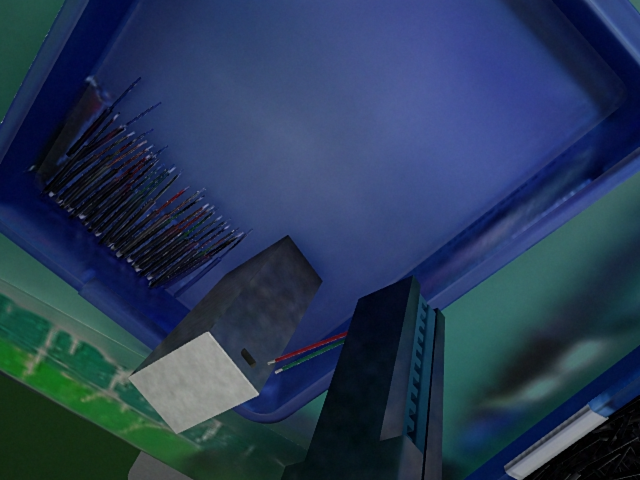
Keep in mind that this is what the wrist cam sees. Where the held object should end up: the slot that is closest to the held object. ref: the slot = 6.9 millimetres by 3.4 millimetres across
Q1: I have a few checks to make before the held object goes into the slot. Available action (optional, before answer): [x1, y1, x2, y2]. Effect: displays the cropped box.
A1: [220, 280, 390, 450]
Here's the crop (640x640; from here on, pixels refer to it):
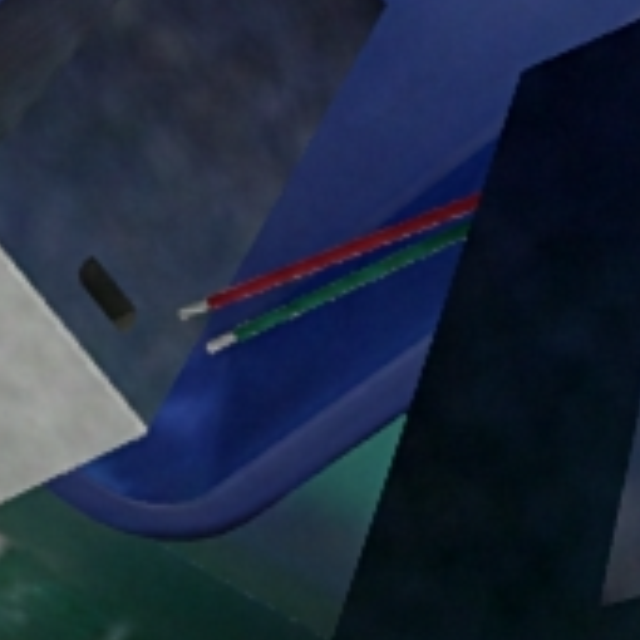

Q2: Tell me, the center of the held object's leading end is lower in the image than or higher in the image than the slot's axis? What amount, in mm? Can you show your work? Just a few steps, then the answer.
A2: Leading end at [195, 330], slot at [107, 294]
Gap along the axis ≈ 8.0 mm
Pushed straight in, it lands at [123, 366]
Its miss has a component of 70.8 px toward the bottom of the picture
Scale that way ≈ 12.37 px/mm
Offset = 70.8 / 12.37 = 5.7 mm
=> Lower, 5.7 mm

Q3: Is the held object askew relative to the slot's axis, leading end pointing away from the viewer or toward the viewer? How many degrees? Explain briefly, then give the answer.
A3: Leading end at [195, 330]
20 mm back along its center line: [385, 250]
If it were straight, that would be at [389, 234]
The difference has a component of 10.1 px toward the viewer
At about 6.89 px/mm, that's 10.1 / 6.89 = 1.5 mm
Its tail end leans asin(1.5 / 20) = 4° that way, so its leading end points away from the viewer
=> Away, 4°

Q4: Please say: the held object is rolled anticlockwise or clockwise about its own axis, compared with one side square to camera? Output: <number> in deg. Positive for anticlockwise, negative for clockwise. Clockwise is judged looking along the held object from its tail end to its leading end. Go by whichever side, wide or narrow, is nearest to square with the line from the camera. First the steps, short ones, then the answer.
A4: Across its leading end, its midline runs from [177, 310] to [212, 350]
Square to the camera, that would run from [184, 304] to [205, 357]
So it's rolled about 28° anticlockwise
=> 28

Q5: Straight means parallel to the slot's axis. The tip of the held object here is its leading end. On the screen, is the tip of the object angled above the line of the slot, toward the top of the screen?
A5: Yes

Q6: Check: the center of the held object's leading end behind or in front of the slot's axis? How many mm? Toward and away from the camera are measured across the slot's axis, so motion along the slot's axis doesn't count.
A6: In front, 2.1 mm

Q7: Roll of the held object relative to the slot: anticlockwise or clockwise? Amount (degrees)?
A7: Anticlockwise, 4°

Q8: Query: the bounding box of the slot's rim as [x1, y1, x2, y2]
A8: [78, 257, 136, 332]

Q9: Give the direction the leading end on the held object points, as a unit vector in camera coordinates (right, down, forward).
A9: [-0.75, 0.42, 0.50]

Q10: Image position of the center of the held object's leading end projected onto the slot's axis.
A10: [177, 258]
